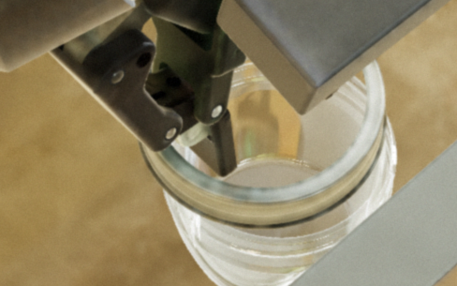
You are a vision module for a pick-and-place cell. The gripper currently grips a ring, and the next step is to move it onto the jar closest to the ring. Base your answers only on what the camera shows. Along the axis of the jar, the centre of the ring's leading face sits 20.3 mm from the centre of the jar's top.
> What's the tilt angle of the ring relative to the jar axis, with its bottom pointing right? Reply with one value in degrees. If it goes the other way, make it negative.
1
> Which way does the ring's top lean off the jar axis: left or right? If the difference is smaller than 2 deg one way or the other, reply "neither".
neither
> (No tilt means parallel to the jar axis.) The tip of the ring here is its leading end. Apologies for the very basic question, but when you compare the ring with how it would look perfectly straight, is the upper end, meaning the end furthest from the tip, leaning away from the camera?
No
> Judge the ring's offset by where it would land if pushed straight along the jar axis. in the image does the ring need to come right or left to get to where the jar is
right
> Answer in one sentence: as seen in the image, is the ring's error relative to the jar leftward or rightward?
Its error is leftward.
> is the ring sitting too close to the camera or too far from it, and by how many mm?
too close to the camera, 2.5 mm
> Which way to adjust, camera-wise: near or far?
Far.
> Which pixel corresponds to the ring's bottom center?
x=261, y=118
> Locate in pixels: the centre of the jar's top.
x=279, y=144
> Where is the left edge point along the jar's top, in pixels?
x=163, y=138
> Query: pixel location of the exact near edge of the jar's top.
x=274, y=244
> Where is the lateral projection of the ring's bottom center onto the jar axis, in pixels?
x=281, y=113
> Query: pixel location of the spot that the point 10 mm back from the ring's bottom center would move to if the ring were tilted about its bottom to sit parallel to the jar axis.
x=261, y=102
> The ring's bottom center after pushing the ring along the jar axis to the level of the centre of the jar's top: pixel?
x=259, y=148
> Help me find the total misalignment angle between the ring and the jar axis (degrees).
3
